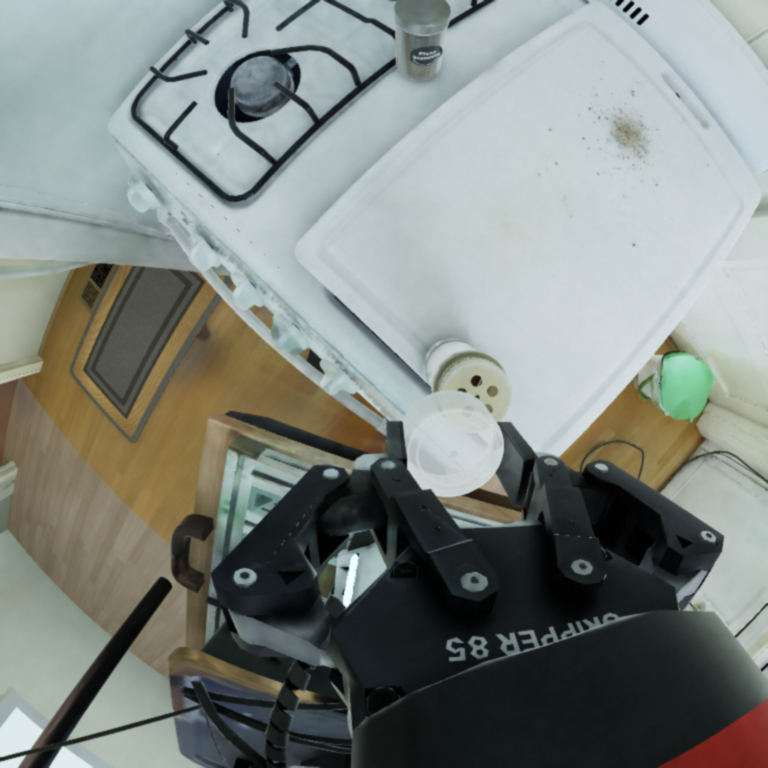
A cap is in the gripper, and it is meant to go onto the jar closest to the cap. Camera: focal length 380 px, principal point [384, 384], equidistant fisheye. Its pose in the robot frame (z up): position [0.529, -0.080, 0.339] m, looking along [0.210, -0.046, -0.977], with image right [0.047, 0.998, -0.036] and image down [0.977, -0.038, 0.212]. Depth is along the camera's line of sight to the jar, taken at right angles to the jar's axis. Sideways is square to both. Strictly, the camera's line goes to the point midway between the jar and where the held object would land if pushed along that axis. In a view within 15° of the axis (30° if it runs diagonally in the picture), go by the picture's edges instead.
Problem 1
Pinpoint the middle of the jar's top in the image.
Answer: [477, 397]
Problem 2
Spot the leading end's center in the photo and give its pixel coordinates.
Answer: [447, 435]
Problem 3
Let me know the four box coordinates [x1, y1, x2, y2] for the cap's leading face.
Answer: [399, 390, 493, 476]
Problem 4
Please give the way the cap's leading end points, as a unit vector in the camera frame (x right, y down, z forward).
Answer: [-0.01, -0.31, 0.95]
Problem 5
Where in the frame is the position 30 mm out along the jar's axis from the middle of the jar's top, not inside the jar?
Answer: [490, 414]
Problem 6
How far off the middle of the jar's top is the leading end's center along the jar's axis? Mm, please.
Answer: 28.1 mm
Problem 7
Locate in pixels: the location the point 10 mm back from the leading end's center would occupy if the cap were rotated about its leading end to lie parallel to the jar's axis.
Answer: [449, 443]
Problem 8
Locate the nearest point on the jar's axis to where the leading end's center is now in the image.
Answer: [489, 413]
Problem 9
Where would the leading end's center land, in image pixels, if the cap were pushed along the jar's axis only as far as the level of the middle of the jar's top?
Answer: [440, 417]
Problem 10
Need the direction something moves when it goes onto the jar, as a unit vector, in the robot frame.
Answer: [0.00, 0.00, -1.00]
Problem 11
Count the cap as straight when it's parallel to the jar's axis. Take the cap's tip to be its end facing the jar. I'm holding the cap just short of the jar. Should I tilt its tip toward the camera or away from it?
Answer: Away from the camera.
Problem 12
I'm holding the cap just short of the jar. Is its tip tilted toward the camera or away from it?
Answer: Toward the camera.
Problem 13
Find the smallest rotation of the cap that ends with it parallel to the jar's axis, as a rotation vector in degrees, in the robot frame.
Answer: [3, -6, 0]
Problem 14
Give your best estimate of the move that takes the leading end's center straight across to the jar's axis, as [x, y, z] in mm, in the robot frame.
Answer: [-9.8, 19.6, 0.0]
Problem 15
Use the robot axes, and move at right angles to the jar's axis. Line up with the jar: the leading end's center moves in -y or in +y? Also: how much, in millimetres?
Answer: 19.6 mm +y
